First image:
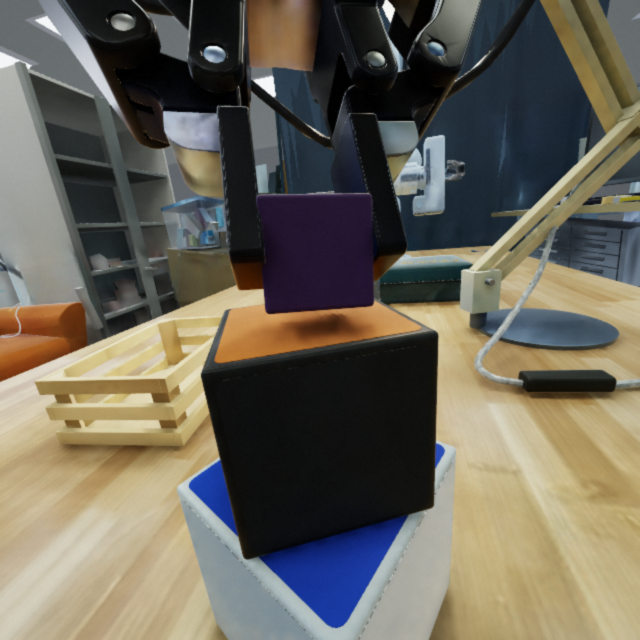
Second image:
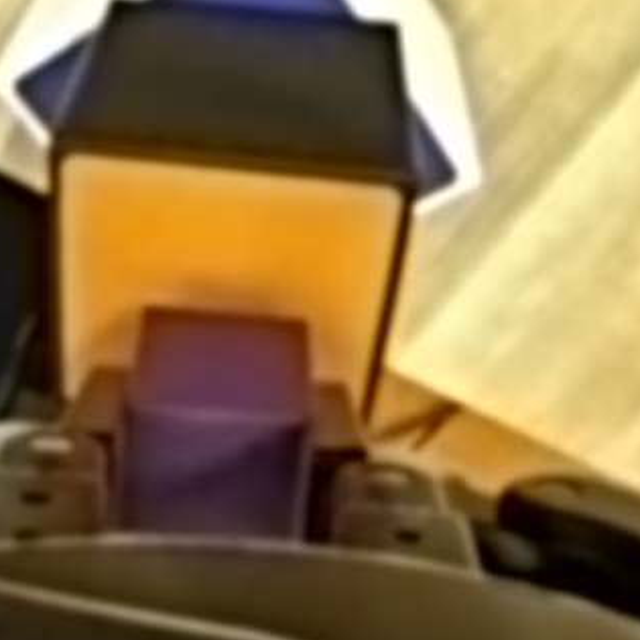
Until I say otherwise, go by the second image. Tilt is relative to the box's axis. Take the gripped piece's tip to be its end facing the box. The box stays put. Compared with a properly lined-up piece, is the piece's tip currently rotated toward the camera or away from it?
The tip is rotated 6° away from the camera.
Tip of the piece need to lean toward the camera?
Yes
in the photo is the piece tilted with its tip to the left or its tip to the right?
left
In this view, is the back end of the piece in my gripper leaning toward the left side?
No
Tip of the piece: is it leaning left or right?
Left.
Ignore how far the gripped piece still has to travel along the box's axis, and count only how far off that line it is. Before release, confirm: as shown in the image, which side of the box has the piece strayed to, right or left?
Right
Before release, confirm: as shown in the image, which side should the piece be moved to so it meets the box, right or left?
Left
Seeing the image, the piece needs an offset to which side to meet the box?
The left
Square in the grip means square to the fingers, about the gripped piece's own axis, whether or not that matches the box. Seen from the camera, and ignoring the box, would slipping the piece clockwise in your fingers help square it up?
No
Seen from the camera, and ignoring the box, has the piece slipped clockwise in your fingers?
Yes
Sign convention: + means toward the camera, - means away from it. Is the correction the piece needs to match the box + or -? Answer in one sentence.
The correction is +.
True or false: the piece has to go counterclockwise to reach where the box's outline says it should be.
True.
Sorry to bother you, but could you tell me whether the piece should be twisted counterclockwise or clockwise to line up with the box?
Counterclockwise
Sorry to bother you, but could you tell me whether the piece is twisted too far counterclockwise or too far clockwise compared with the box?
Clockwise
